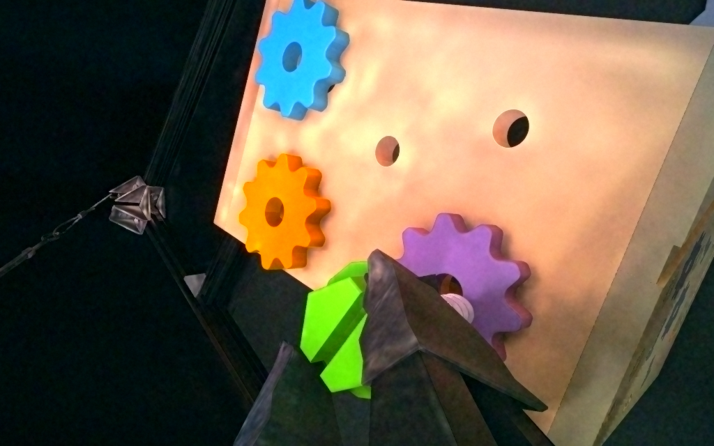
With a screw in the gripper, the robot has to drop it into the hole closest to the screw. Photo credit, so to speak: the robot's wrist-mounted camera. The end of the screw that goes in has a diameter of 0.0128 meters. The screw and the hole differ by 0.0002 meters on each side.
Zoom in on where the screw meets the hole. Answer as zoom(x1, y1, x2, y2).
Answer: zoom(400, 230, 520, 350)
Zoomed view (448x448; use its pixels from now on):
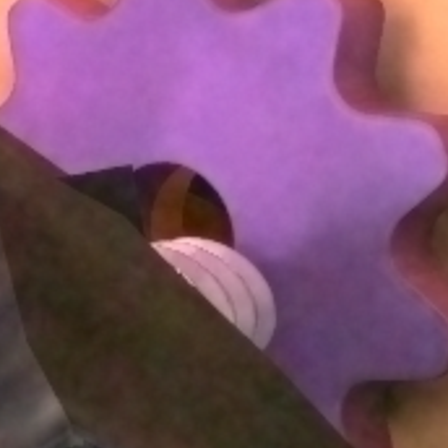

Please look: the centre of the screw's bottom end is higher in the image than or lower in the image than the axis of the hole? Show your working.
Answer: Leading end at (220, 302), hole at (165, 237)
Gap along the axis ≈ 0.8 mm
Pushed straight in, it lands at (225, 301)
Its miss has a component of 72.7 px toward the bottom of the picture
Scale that way ≈ 11.54 px/mm
Offset = 72.7 / 11.54 = 6.3 mm
=> lower

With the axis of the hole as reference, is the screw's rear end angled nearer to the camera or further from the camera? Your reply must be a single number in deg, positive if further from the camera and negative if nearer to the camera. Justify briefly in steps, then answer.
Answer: If it were straight, the screw would be seen about 30° from end-on
It's seen about 27° from end-on
Its rear end leans 30 - 27 = 3° nearer to the camera, so its leading end points further from the camera
=> -3

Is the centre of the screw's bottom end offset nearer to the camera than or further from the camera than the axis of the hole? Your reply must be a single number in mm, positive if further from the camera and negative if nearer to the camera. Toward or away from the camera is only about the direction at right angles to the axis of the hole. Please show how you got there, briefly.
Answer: Leading end at (220, 302), hole at (165, 237)
Gap along the axis ≈ 0.8 mm
Pushed straight in, it lands at (225, 301)
Its miss has a component of 45.4 px nearer to the camera
Scale that way ≈ 9.85 px/mm
Offset = 45.4 / 9.85 = 4.6 mm
=> -4.6

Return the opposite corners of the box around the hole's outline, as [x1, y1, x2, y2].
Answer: [103, 162, 231, 312]

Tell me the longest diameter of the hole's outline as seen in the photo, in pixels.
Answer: 152 px

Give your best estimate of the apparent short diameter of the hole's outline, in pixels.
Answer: 128 px

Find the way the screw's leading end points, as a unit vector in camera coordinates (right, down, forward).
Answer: [0.62, 0.04, 0.79]

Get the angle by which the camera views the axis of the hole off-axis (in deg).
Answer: 32 deg
